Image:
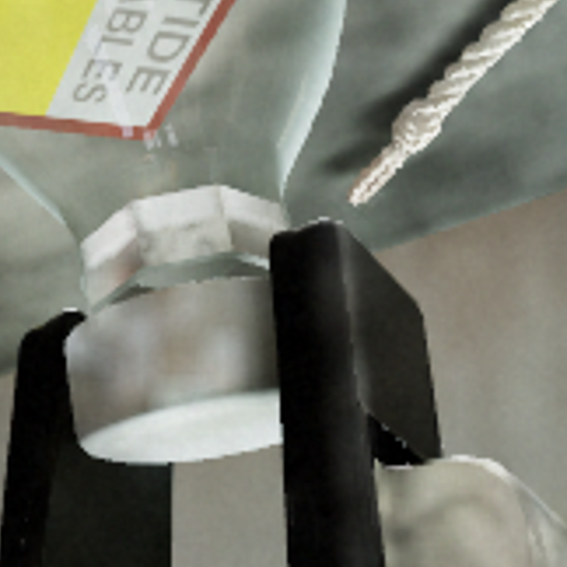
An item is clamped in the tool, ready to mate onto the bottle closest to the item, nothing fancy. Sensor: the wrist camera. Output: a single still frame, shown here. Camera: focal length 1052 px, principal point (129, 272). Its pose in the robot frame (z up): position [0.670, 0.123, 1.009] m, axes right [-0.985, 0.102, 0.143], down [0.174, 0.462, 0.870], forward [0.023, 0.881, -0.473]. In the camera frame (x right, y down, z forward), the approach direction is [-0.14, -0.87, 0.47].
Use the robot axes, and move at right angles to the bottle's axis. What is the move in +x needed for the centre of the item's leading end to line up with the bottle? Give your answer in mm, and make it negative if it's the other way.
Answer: -0.3
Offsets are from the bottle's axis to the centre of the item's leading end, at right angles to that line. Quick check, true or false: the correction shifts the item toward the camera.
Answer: False
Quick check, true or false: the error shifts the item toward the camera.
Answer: True
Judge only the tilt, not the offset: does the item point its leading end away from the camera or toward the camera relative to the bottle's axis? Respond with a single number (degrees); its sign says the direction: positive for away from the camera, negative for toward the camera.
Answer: -7
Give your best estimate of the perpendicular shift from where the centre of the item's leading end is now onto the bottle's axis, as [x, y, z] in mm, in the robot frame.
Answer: [-0.3, 2.0, 0.0]
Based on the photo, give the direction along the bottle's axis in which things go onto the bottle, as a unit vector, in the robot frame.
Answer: [0.00, 0.00, -1.00]
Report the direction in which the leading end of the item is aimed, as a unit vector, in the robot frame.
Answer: [-0.01, -0.12, -0.99]
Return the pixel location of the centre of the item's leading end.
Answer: (197, 327)
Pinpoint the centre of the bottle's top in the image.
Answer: (195, 307)
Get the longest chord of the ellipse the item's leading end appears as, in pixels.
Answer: 269 px
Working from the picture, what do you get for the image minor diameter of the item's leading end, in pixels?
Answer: 83 px
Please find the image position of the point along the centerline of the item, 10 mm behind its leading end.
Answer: (213, 415)
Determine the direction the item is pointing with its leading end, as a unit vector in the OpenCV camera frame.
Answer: [-0.15, -0.92, 0.36]
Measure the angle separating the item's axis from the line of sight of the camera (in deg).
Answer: 72°
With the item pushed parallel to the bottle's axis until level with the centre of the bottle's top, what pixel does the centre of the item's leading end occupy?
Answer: (192, 299)
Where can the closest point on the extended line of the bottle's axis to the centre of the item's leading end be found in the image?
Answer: (201, 334)
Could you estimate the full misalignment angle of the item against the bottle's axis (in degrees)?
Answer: 7°
